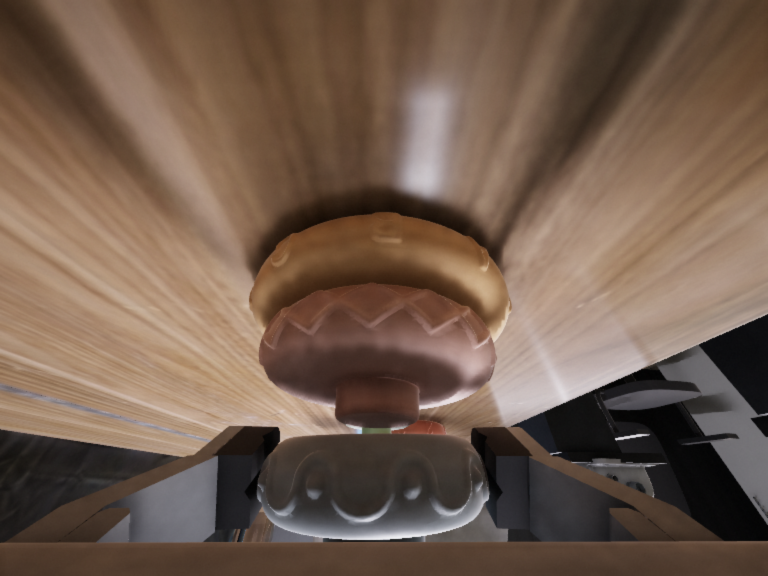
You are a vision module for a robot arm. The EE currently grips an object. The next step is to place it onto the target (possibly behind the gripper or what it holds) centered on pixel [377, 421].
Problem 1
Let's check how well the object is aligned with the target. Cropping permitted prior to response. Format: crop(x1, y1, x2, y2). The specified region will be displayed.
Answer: crop(290, 280, 580, 570)
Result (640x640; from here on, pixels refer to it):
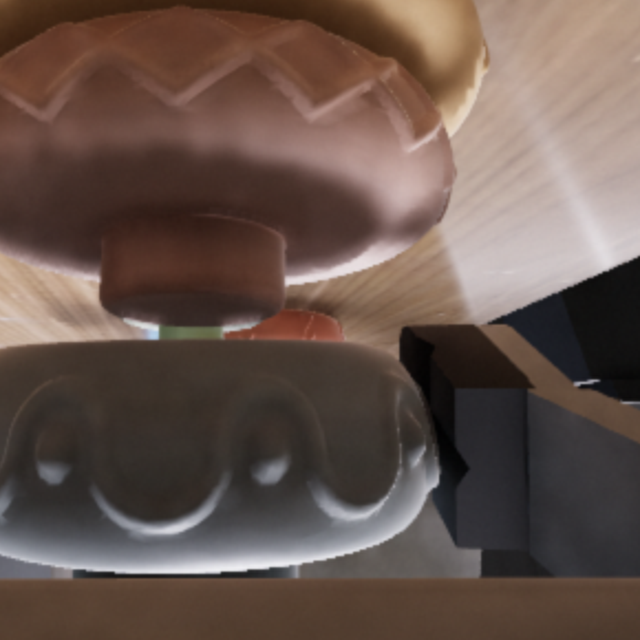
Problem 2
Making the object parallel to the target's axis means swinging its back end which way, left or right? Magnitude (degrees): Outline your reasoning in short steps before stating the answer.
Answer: Leading end at (188, 348)
20 mm back along its center line: (186, 544)
If it were straight, that would be at (182, 547)
The difference has a component of 3.9 px right
At about 8.47 px/mm, that's 3.9 / 8.47 = 0.5 mm
Its back end leans asin(0.5 / 20) = 1° that way, so its leading end points left
Final answer: left, 1 deg
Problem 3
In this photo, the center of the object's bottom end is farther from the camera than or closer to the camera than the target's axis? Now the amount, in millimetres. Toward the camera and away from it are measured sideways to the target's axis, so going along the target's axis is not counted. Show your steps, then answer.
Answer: Leading end at (188, 348), target at (192, 312)
Gap along the axis ≈ 3.7 mm
Pushed straight on, it lands at (189, 318)
Its miss has a component of 6.7 px farther from the camera
Scale that way ≈ 1.42 px/mm
Offset = 6.7 / 1.42 = 4.7 mm
Final answer: farther, 4.7 mm
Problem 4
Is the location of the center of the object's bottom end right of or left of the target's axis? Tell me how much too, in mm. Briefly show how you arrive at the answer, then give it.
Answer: Leading end at (188, 348), target at (192, 312)
Gap along the axis ≈ 3.7 mm
Pushed straight on, it lands at (189, 318)
Its miss has a component of 2.8 px left
Scale that way ≈ 7.11 px/mm
Offset = 2.8 / 7.11 = 0.4 mm
Final answer: left, 0.4 mm
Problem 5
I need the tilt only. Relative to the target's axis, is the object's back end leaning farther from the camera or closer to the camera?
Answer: farther
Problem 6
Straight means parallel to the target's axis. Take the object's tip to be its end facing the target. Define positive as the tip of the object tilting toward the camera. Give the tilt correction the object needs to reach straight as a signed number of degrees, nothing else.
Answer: -5
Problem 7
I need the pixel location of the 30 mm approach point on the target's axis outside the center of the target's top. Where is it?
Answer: (183, 639)
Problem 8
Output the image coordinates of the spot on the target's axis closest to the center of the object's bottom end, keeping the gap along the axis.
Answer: (191, 343)
